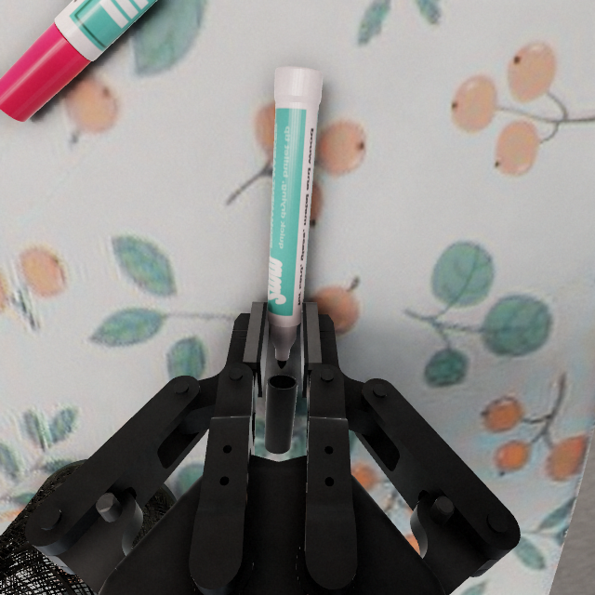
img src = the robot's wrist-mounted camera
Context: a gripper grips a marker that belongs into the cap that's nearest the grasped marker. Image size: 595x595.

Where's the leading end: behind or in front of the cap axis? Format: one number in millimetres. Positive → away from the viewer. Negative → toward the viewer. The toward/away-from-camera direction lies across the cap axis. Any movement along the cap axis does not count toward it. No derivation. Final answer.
2.2

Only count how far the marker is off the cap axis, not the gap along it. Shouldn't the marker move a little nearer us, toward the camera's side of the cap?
Yes

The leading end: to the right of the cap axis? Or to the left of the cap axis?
left

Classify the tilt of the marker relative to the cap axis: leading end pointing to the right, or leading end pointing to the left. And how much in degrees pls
right, 0.7°

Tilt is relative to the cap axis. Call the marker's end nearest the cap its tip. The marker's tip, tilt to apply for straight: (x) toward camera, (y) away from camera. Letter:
x

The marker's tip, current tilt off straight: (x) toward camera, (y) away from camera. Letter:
y

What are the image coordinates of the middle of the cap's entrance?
[282, 381]

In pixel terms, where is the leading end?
[281, 367]

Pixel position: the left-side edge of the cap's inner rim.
[269, 380]

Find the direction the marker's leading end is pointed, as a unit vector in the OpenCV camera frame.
[-0.07, 0.92, 0.38]

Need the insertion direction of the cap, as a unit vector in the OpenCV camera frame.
[-0.08, 0.95, 0.29]

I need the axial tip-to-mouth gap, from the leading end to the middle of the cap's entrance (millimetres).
6.3 mm

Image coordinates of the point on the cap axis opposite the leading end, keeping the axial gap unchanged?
[283, 370]

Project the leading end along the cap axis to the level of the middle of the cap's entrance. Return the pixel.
[280, 379]

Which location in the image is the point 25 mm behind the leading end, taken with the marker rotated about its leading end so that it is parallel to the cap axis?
[285, 320]
